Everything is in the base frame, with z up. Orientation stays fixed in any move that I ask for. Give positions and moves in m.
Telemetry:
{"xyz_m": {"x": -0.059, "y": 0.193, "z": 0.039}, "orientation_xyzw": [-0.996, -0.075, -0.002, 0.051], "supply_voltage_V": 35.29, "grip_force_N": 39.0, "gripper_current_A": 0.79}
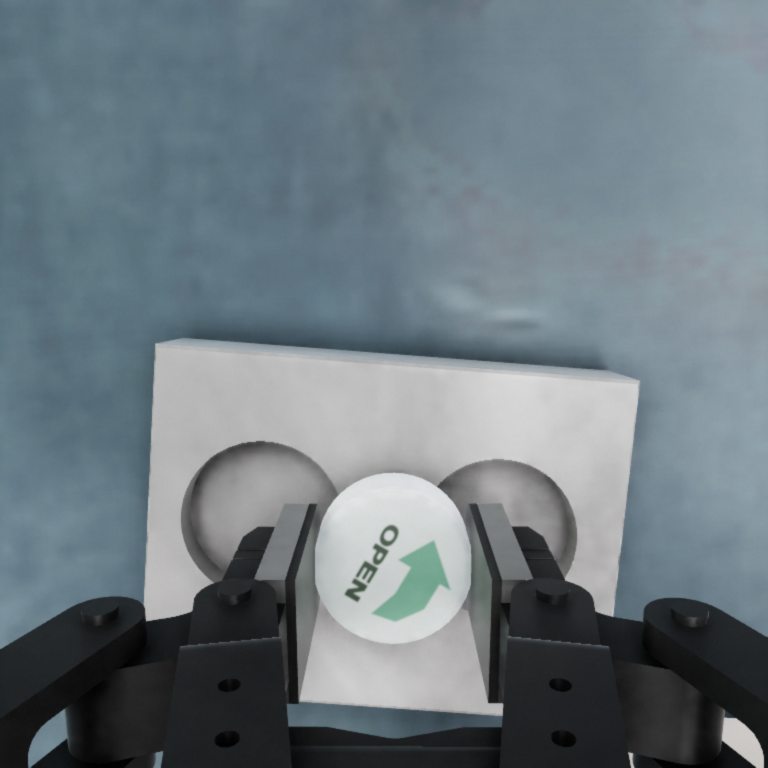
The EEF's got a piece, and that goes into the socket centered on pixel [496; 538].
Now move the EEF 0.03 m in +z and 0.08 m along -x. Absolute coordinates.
{"x": -0.139, "y": 0.193, "z": 0.069}
